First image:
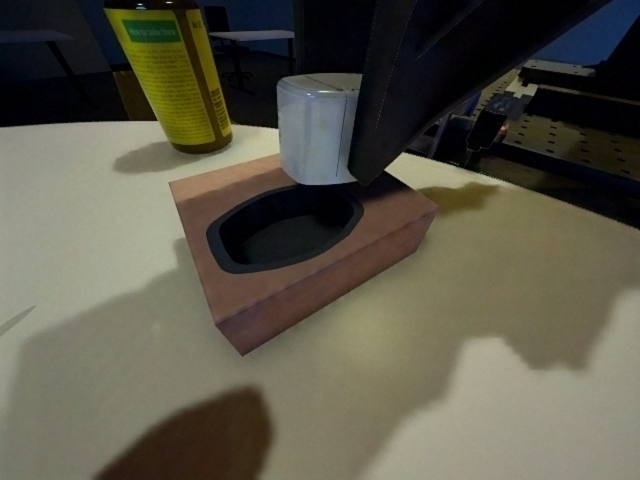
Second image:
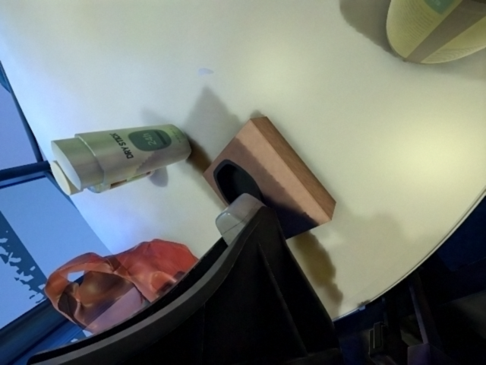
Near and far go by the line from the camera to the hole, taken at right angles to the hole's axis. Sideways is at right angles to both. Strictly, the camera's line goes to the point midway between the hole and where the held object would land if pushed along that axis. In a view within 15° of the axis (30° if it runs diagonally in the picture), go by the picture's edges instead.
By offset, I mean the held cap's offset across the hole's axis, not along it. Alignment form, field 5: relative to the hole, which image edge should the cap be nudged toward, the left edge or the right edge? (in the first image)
Left edge
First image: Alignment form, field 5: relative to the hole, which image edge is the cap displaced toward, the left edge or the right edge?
Right edge
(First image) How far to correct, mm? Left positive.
18.3 mm
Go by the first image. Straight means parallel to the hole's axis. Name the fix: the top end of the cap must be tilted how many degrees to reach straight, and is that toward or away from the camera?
3 degrees toward the camera
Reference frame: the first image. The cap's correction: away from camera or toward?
Toward the camera.
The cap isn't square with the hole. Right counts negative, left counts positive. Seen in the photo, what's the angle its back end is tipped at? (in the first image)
-3°
